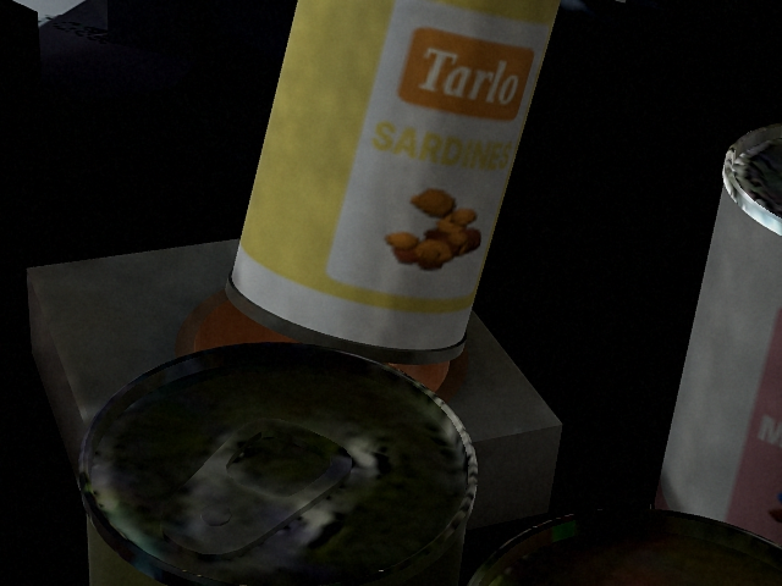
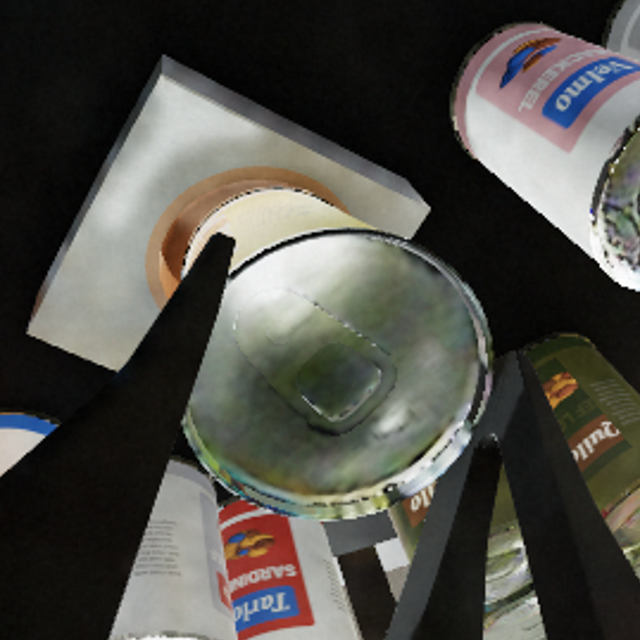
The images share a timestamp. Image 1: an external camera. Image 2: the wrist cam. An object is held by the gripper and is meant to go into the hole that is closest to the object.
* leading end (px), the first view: [345, 315]
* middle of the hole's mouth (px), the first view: [322, 348]
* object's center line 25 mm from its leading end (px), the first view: [374, 206]
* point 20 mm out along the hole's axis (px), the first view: [327, 271]
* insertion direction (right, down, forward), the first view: [-0.07, 0.84, 0.54]
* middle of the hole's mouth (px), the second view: [254, 266]
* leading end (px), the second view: [275, 278]
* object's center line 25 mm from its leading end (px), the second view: [287, 298]
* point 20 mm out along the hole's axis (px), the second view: [264, 302]
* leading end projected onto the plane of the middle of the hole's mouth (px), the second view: [270, 261]
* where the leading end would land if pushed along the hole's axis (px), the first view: [342, 353]
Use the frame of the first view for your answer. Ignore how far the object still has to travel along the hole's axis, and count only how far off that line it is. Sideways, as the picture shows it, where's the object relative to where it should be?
Too far right
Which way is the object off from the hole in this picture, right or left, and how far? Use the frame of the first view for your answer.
Right, 4.5 mm
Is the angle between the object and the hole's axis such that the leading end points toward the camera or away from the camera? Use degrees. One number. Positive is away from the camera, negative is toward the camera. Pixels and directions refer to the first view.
-16
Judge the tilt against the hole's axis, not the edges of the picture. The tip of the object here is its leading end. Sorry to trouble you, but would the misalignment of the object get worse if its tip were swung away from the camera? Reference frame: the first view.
No
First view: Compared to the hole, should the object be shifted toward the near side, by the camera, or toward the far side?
Toward the far side, 1.7 mm.
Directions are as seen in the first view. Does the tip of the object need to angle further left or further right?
Further right
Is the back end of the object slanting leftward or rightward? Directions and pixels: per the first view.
It slants rightward.
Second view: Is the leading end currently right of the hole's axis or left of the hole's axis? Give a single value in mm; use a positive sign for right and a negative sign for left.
4.8
